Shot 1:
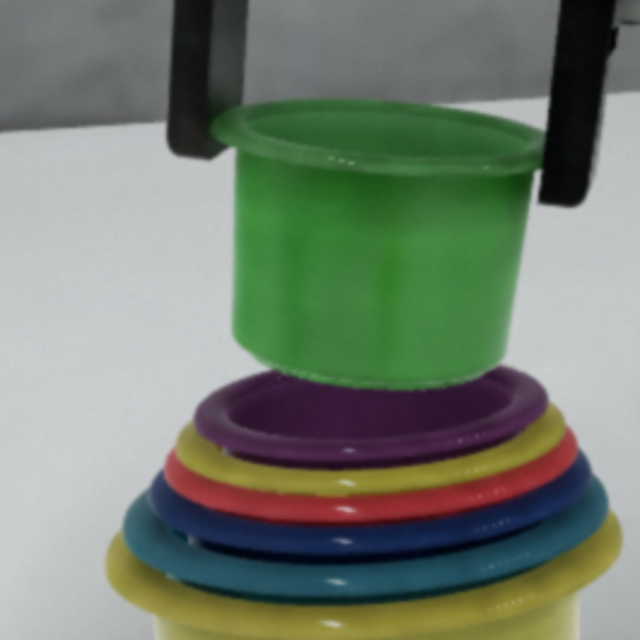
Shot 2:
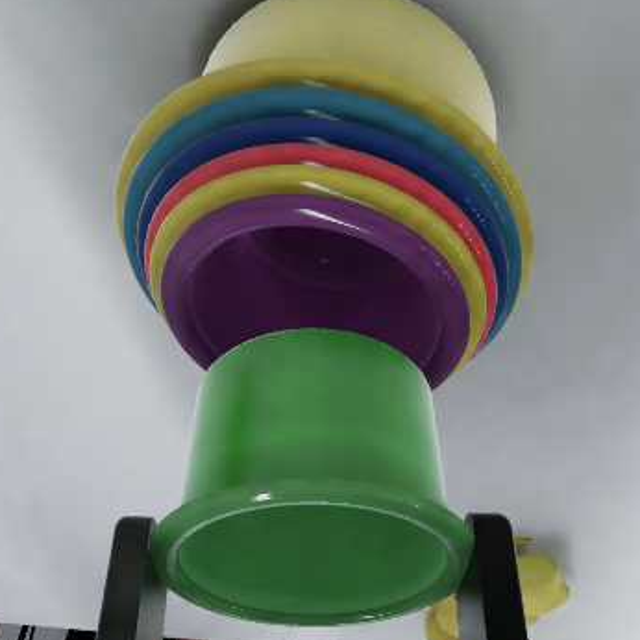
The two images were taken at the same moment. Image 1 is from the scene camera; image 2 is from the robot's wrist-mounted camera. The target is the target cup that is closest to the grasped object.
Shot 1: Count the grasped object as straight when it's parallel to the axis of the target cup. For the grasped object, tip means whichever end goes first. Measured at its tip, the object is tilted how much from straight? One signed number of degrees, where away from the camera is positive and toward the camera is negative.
+1.6°

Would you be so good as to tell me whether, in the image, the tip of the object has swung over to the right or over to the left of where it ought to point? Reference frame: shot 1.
It has swung 8.0° over to the left.

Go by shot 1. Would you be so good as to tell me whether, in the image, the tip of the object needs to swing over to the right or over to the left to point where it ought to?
It needs to swing 8.0° over to the right.

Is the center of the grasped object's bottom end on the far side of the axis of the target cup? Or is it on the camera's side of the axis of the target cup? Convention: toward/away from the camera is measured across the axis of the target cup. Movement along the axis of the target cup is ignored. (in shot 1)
Camera's side

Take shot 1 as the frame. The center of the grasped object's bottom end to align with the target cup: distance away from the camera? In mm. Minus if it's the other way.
9

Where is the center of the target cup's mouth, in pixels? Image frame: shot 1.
(369,395)

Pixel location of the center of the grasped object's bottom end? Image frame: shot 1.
(367,354)

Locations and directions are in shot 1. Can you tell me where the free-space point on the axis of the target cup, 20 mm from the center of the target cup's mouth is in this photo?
(362,278)

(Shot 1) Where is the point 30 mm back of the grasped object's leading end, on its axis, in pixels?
(383,170)

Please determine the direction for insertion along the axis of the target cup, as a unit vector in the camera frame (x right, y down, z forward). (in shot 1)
[0.08, 0.94, 0.32]

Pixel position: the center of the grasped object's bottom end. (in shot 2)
(314,397)

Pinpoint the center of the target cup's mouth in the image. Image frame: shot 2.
(311,329)

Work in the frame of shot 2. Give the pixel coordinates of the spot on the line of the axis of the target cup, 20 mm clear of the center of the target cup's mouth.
(294,414)

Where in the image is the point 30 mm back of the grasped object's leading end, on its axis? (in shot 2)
(313,536)

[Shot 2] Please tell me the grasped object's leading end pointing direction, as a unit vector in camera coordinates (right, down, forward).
[0.00, -0.85, 0.53]

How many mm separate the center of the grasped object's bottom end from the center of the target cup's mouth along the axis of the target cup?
9 mm

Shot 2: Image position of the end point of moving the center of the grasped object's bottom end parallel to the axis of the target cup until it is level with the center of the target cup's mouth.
(321,360)

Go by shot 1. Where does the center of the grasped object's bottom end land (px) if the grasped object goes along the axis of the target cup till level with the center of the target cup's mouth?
(370,409)
